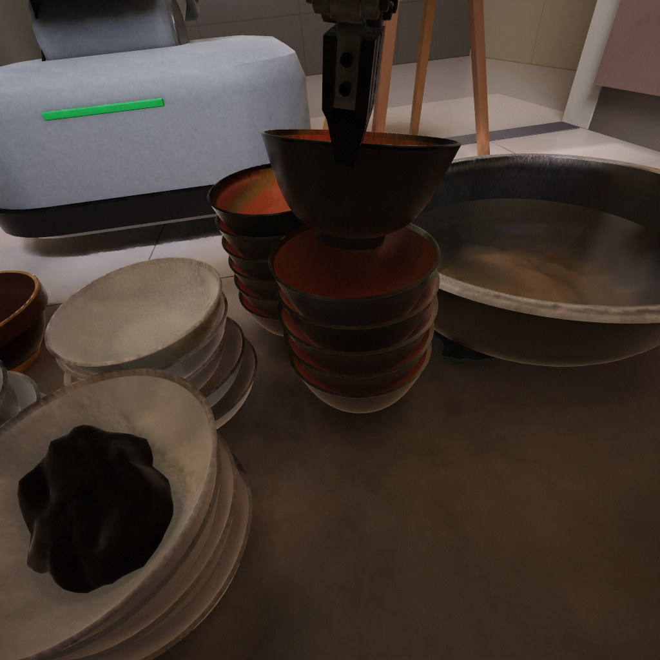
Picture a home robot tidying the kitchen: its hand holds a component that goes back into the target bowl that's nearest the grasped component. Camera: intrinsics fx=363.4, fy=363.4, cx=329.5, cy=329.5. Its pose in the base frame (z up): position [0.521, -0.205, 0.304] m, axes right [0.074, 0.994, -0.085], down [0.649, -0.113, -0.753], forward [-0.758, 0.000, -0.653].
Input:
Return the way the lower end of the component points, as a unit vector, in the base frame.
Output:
[0.13, -0.16, -0.98]
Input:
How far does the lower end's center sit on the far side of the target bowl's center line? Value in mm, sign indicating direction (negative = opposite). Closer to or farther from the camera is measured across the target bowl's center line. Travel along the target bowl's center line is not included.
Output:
5
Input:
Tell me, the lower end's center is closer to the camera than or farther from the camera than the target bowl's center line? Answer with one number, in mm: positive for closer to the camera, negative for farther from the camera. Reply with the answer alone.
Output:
-5
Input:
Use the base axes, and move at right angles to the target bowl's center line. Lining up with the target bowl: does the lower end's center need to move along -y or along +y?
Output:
+y
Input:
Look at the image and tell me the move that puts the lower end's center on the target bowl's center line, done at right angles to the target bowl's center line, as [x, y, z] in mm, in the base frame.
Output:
[5.4, 1.4, 0.0]
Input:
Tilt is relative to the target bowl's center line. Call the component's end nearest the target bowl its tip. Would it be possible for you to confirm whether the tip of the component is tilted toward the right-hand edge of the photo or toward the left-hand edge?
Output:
It is tilted toward the left-hand edge.
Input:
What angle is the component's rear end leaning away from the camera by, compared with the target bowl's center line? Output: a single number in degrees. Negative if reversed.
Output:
8.3
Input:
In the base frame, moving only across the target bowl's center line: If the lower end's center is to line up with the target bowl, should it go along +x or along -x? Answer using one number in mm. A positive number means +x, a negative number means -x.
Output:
5
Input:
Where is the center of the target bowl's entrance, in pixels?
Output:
(352, 250)
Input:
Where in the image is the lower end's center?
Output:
(349, 237)
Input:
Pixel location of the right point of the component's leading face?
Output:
(383, 240)
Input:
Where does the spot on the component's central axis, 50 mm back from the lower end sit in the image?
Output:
(356, 162)
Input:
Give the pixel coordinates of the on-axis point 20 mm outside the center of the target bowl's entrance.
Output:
(351, 224)
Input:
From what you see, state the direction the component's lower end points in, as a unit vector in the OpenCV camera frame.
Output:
[-0.06, 0.84, 0.54]
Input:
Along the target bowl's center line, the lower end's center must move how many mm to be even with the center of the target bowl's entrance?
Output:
8 mm
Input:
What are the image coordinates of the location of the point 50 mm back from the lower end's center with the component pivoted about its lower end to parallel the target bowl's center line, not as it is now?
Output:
(345, 165)
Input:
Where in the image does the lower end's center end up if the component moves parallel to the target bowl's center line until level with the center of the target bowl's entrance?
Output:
(349, 247)
